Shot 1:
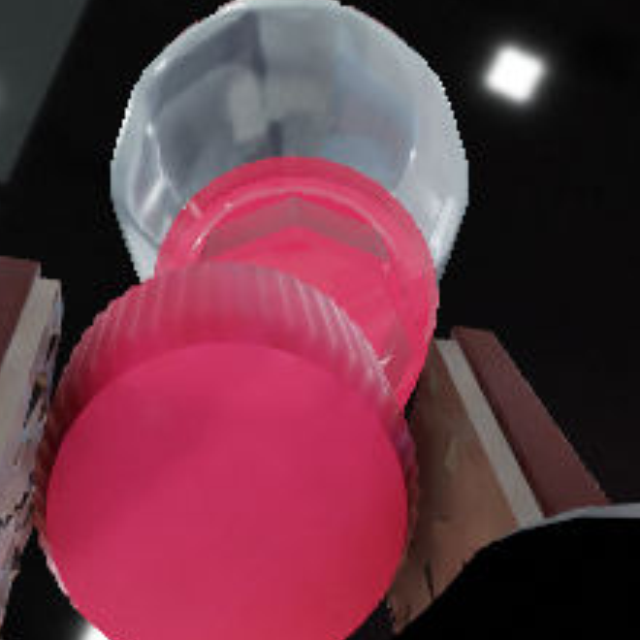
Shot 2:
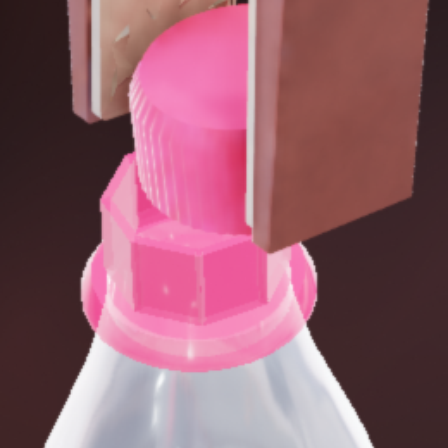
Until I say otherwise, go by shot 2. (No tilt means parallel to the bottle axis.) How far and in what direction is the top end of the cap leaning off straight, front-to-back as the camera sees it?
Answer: 2° away from the camera

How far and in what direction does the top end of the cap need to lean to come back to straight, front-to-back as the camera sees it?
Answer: 2° toward the camera

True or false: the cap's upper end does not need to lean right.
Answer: false

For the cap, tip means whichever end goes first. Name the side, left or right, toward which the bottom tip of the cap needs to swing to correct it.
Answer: left

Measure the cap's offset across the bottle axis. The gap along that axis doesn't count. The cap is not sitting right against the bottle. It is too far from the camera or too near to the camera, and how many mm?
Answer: Too near to the camera, by 2 mm.

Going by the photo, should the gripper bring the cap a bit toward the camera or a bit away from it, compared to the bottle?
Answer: A bit away from the camera, 2 mm.

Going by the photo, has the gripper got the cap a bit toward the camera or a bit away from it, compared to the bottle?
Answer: A bit toward the camera, 2 mm.

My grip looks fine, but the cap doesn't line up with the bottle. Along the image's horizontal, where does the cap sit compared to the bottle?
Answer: To the right of it.

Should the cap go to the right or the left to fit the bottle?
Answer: It should go to the left.
